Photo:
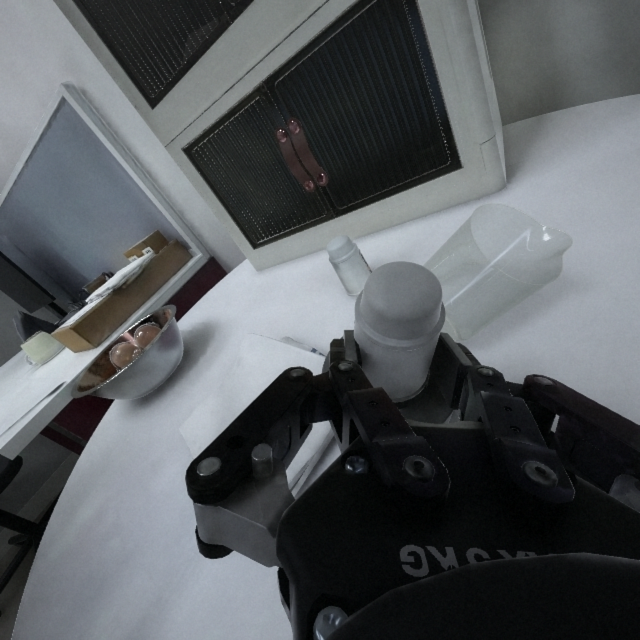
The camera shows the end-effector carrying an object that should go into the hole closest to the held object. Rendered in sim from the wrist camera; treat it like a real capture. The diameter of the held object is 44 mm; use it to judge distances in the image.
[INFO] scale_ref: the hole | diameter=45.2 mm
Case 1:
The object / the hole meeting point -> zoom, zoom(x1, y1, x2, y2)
zoom(330, 250, 540, 460)
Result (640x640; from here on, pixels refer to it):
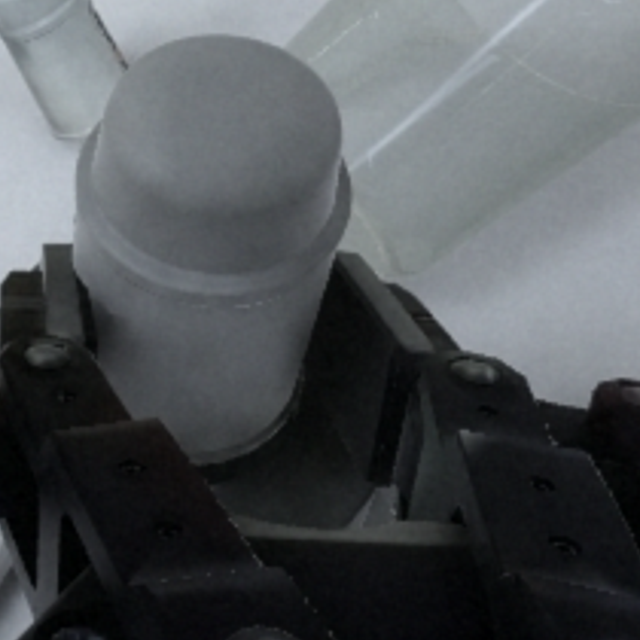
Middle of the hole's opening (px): [175, 374]
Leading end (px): [178, 353]
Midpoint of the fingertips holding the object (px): [186, 298]
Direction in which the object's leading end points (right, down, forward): [0.09, 0.57, 0.82]
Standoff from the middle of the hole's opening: 6.2 mm
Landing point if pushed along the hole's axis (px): [178, 370]
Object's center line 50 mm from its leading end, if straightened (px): [184, 171]
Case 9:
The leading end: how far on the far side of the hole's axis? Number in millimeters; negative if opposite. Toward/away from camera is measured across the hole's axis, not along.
1.0
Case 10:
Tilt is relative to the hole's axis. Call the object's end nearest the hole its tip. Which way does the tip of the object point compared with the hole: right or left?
Left
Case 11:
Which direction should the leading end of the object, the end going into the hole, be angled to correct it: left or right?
right
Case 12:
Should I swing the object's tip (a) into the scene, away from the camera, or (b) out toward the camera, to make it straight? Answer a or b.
b
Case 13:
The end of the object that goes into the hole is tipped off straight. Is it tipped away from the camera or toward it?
away
